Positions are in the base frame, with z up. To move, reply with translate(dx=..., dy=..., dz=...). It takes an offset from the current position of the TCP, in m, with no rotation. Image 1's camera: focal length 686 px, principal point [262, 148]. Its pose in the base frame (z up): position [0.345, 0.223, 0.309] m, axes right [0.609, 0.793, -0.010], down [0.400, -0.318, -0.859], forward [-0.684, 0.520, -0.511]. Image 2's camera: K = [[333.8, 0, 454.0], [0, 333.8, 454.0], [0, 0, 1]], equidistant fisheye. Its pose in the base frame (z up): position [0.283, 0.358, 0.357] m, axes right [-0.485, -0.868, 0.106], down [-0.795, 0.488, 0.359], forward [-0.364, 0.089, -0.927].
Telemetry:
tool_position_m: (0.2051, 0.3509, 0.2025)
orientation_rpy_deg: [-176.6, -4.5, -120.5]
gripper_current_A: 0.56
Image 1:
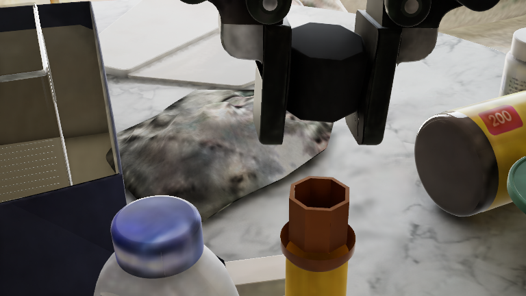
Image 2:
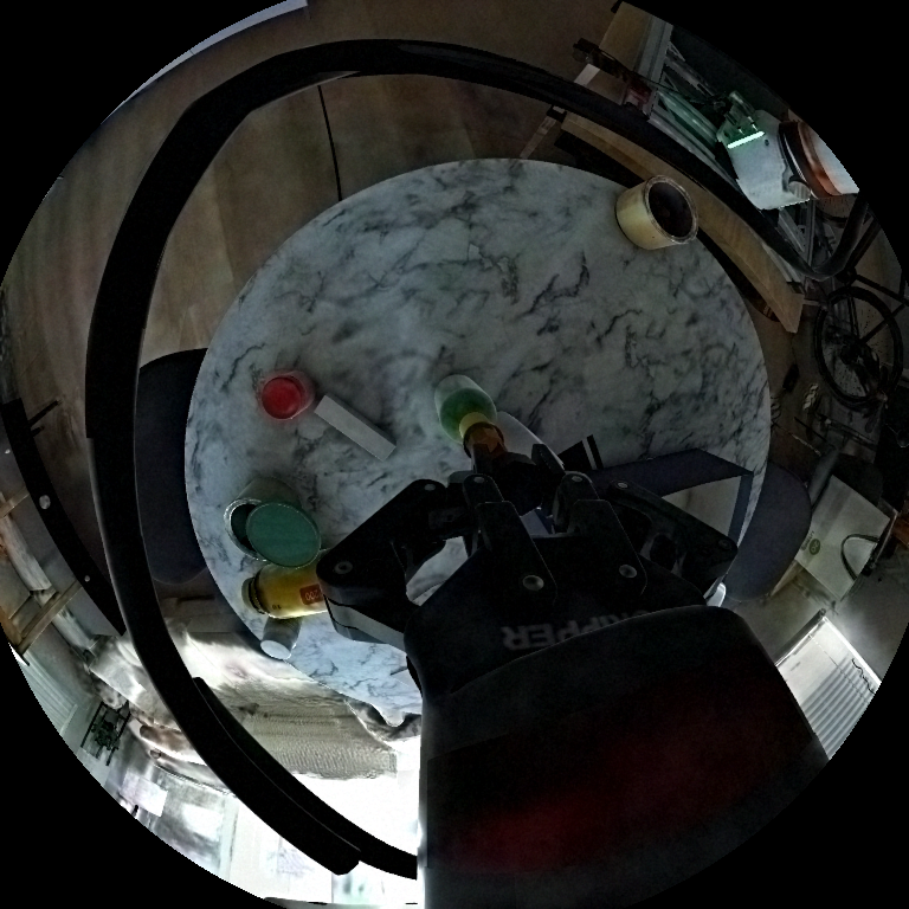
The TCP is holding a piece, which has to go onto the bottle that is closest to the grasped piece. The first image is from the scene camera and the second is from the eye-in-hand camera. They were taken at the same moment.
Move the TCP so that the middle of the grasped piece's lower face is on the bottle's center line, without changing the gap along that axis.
translate(dx=0.0000, dy=0.0029, dz=0.0000)
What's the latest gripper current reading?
0.56 A
